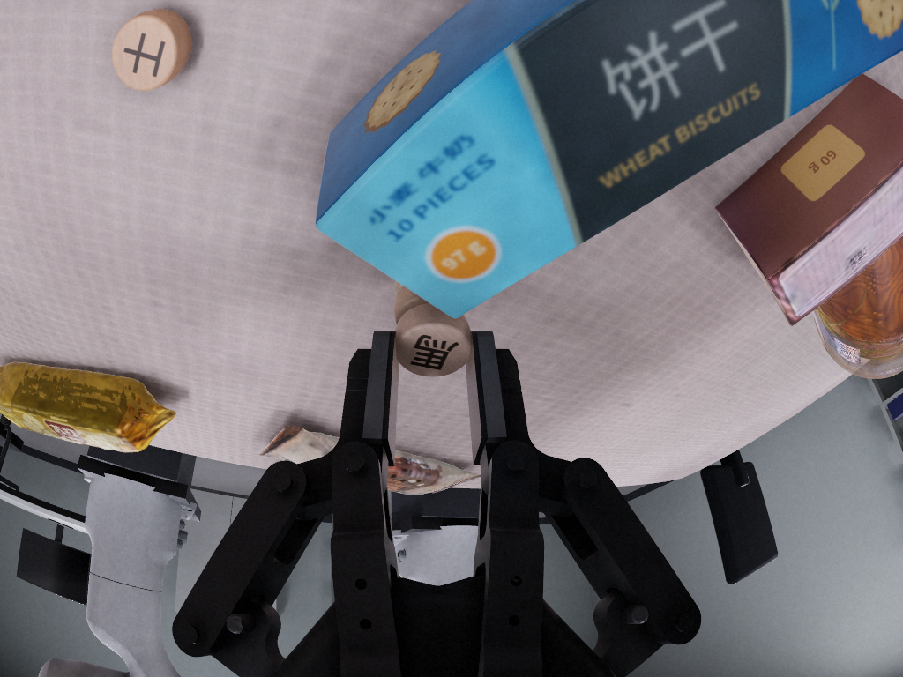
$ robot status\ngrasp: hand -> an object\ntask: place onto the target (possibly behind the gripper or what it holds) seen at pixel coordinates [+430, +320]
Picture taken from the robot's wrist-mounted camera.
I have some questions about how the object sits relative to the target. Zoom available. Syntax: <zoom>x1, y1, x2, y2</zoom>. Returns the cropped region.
<zoom>370, 260, 520, 410</zoom>
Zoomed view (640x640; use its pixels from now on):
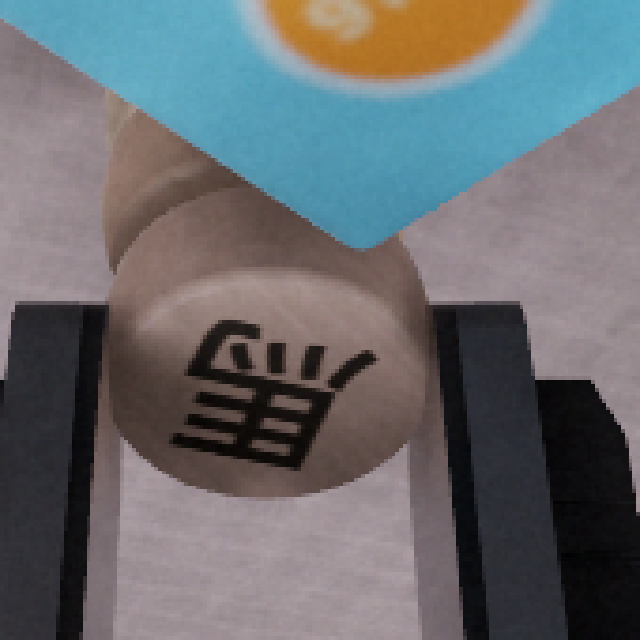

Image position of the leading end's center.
(266, 300)

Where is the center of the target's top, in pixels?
(255, 257)

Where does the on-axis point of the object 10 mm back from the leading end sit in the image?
(268, 392)

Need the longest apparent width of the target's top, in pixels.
300

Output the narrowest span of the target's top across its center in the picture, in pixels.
190

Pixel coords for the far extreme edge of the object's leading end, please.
(271, 408)

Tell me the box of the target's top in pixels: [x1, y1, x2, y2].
[105, 155, 405, 346]

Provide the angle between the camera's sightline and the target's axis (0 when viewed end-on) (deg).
51

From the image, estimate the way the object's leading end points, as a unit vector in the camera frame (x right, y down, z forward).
[-0.05, -0.69, 0.72]

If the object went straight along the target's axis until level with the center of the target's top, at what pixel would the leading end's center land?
(263, 236)

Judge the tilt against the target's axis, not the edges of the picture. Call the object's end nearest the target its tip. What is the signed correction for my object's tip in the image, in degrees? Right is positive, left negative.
-2°

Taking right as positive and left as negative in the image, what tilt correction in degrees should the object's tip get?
-2°

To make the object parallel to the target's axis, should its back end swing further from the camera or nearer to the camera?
Further

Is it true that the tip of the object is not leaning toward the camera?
Yes

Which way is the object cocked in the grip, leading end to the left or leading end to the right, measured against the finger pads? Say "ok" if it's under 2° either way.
ok

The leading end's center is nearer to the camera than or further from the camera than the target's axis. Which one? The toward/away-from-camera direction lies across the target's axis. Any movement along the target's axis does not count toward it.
Nearer

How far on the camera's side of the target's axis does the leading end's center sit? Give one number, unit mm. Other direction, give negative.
3

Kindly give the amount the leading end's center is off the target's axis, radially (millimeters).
3
